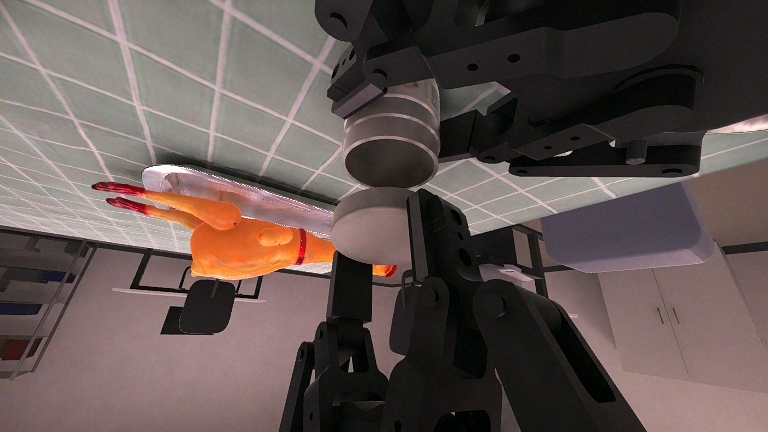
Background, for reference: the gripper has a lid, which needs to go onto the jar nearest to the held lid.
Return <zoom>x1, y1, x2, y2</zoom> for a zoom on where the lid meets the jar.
<zoom>310, 110, 480, 280</zoom>
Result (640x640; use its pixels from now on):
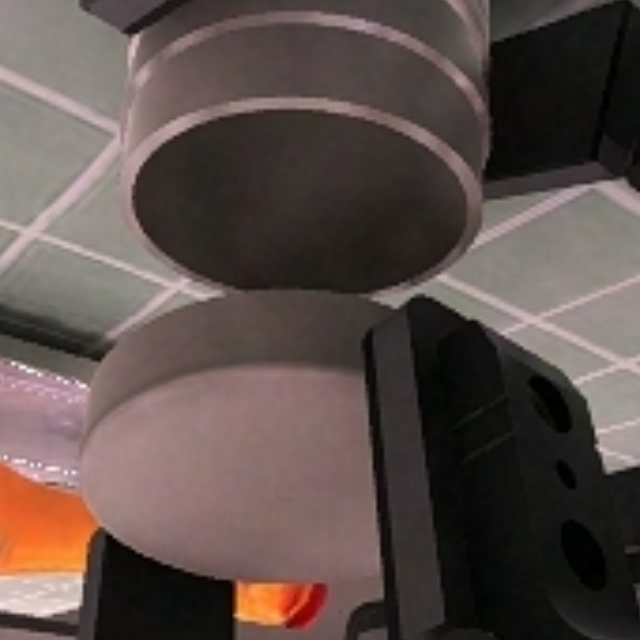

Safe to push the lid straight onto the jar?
No. Swing the lid's rear end 3° to the left and 14° further from the camera, pivoting on its leading end. Shift the lid 16 mm nearer to the camera. Then slide it straight on.

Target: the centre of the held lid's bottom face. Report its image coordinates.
(286, 423)

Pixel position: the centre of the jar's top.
(299, 220)

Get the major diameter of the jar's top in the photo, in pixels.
366

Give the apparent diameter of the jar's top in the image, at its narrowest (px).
204

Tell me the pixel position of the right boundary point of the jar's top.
(481, 230)

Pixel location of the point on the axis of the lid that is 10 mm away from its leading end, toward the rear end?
(286, 487)

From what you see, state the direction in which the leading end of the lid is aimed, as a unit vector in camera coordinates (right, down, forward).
[0.01, -0.80, 0.59]

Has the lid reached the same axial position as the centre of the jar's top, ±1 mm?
No

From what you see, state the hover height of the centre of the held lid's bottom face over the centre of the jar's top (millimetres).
21

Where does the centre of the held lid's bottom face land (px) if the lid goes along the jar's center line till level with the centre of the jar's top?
(295, 283)
